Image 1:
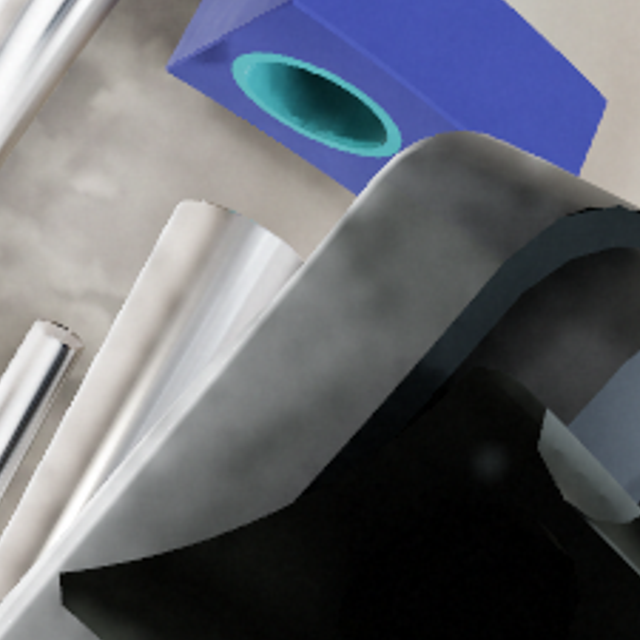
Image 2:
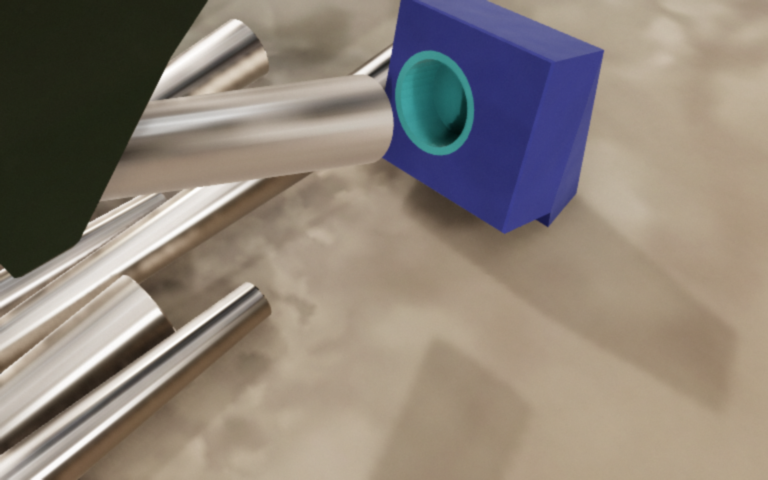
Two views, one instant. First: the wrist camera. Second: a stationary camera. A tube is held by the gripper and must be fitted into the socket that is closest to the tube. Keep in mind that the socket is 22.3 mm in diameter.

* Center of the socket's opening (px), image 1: [316, 106]
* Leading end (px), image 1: [243, 240]
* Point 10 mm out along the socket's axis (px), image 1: [287, 162]
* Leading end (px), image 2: [364, 119]
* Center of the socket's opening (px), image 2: [432, 103]
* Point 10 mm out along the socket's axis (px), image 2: [405, 111]
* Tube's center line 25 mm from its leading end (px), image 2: [276, 131]
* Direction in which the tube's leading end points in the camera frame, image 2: [0.74, -0.20, 0.64]
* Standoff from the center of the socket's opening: 23.5 mm
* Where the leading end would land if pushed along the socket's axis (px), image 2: [431, 102]
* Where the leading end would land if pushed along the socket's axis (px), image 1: [313, 103]

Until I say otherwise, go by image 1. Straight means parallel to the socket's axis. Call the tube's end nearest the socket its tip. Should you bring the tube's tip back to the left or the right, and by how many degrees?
The left, 2°

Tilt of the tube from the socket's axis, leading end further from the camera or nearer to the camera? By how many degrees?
5° further

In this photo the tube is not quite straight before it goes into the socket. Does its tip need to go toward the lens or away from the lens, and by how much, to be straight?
Toward the lens, 5°

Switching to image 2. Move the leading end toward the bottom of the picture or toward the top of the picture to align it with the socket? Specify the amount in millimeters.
0.6 mm down

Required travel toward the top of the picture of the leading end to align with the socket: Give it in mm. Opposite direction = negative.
-0.6
